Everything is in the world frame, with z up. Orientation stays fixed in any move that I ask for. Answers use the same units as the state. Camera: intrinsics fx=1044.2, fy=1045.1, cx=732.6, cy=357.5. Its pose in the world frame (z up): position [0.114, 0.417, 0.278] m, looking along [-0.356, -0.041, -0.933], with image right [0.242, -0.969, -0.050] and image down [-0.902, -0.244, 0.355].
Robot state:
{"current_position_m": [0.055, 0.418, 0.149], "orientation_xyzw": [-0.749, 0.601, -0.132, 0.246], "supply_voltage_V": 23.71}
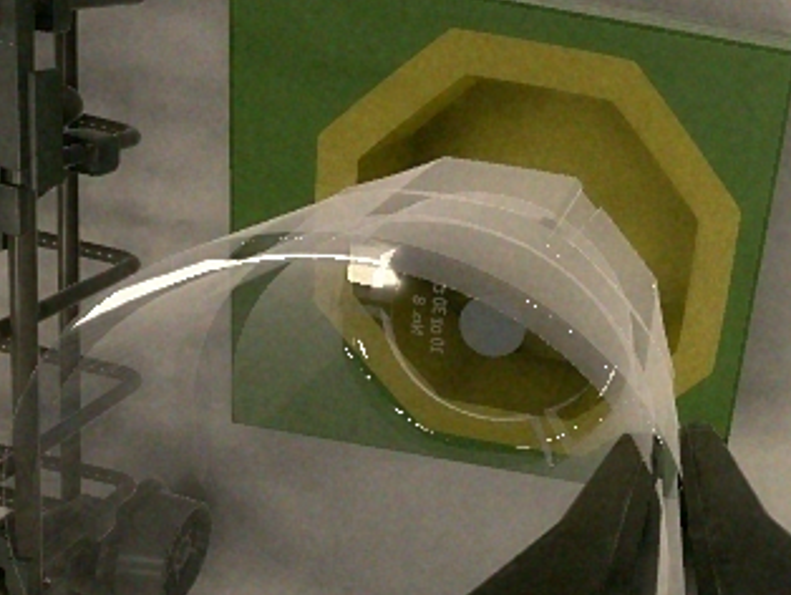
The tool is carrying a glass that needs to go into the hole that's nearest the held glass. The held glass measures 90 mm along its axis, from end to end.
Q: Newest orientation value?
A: [-0.749, 0.601, -0.132, 0.246]
